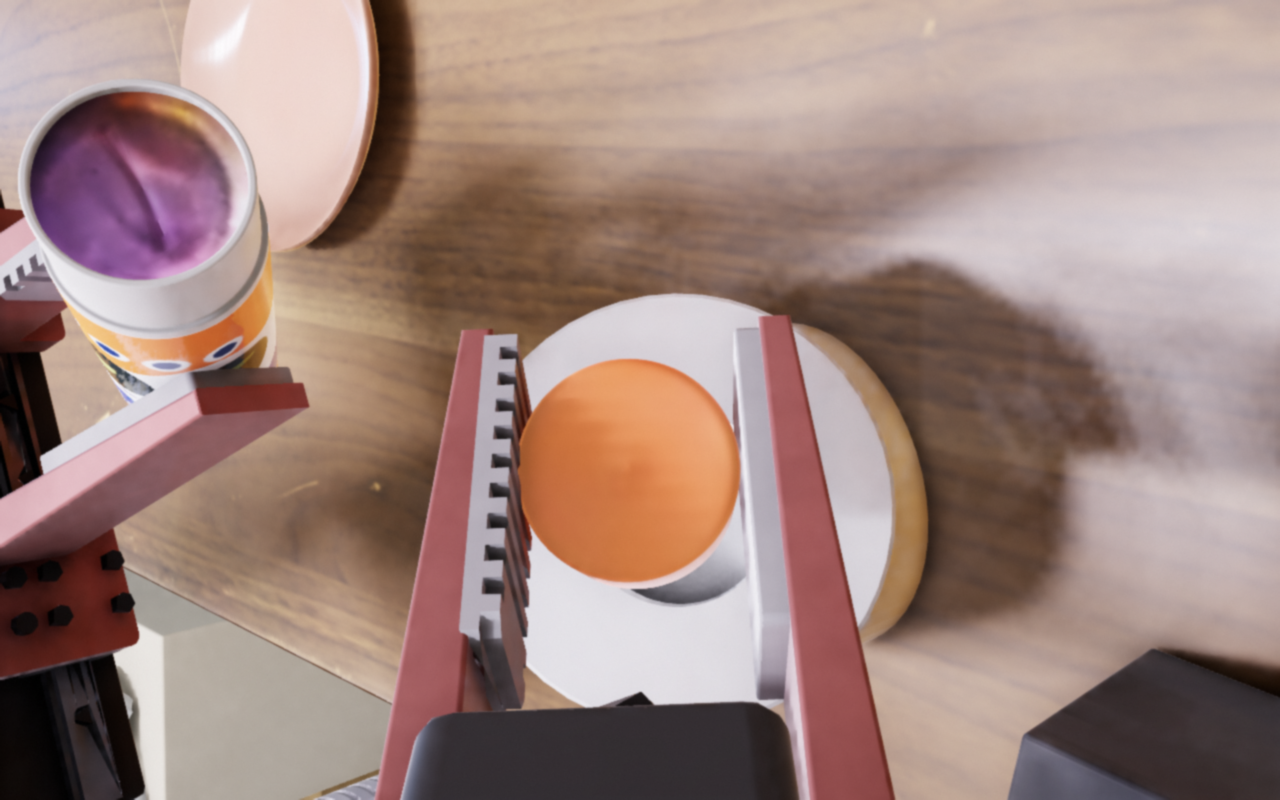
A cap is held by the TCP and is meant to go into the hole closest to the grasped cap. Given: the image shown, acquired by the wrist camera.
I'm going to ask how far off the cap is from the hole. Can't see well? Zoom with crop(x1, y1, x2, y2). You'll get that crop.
crop(440, 260, 890, 710)
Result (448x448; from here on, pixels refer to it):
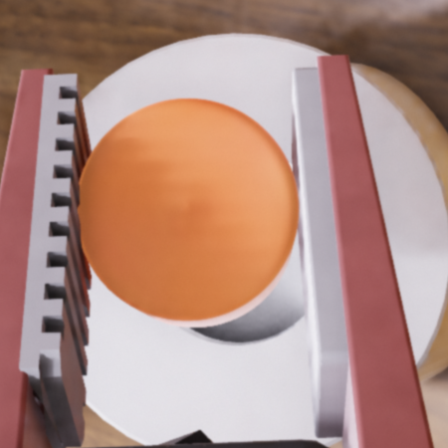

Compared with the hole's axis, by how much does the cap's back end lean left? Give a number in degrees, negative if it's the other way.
-2

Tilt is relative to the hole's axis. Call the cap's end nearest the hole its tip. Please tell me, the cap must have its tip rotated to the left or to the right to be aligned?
To the right.

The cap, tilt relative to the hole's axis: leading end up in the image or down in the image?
Down

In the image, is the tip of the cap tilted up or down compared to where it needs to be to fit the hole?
down

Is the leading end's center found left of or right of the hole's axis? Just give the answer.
Left

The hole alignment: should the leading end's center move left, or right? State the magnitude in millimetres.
Right, 4.5 mm

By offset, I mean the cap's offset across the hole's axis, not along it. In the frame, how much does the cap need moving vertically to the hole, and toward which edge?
1.2 mm, toward the bottom edge

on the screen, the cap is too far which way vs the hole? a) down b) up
b
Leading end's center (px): (195, 227)
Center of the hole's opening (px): (235, 245)
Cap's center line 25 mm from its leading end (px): (186, 206)
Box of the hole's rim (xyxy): [136, 146, 335, 345]
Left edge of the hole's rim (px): (136, 245)

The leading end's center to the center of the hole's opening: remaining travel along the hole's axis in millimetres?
Hard to tell from nearly end-on: about 17 to 38 mm. A side view would help.
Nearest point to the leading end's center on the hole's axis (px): (227, 235)
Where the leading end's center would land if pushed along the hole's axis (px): (207, 237)
